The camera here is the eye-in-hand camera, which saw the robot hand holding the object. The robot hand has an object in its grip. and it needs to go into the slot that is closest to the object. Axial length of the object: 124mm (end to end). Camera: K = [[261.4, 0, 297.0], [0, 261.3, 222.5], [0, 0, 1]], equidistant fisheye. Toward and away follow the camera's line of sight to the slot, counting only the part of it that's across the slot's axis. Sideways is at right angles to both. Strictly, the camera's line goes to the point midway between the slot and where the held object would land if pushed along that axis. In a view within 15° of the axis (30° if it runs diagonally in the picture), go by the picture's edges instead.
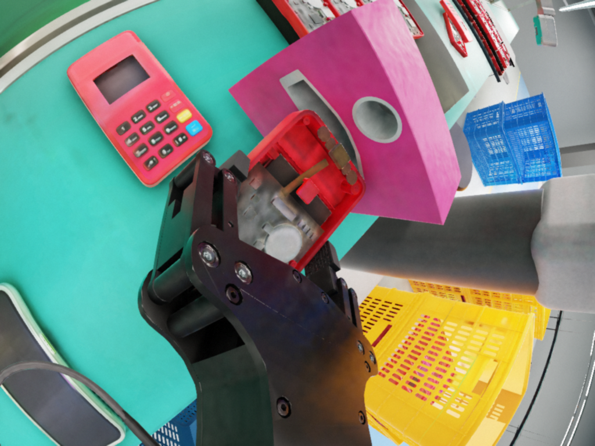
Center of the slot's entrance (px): (328, 129)
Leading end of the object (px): (338, 148)
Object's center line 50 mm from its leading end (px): (277, 218)
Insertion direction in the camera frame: [0.59, -0.73, 0.34]
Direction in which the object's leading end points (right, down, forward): [0.64, -0.76, 0.12]
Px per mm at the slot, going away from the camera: 1.1
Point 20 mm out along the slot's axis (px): (308, 150)
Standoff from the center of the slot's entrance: 6.3 mm
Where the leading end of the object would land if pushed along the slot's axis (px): (344, 142)
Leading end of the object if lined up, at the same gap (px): (322, 135)
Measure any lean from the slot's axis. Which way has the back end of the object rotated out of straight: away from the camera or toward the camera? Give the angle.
Away from the camera, 13°
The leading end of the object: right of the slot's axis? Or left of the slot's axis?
Right
